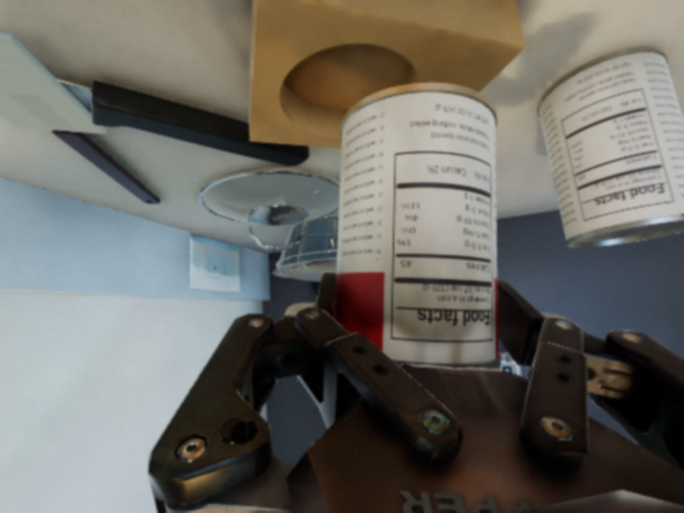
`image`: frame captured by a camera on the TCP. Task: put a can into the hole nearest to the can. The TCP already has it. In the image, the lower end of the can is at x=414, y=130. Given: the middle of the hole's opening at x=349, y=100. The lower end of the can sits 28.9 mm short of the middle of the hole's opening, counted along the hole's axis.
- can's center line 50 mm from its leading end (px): x=413, y=226
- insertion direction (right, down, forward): [-0.08, -0.98, 0.18]
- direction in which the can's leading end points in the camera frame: [0.04, -0.99, 0.11]
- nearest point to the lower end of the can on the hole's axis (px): x=353, y=147
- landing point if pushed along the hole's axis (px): x=408, y=80

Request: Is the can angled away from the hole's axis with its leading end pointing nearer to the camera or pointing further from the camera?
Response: nearer

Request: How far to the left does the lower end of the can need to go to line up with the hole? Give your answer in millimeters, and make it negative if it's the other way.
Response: +32.7

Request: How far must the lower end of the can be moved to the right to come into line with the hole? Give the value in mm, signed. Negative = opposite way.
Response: -32.7

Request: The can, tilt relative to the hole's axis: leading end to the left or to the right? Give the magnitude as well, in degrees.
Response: right, 7.6 deg

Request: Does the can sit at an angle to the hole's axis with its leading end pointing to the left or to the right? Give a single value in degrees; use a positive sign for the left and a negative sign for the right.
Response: -7.6

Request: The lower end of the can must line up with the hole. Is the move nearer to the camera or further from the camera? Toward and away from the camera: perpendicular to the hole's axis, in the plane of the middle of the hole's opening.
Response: further

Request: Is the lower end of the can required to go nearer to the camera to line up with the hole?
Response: no
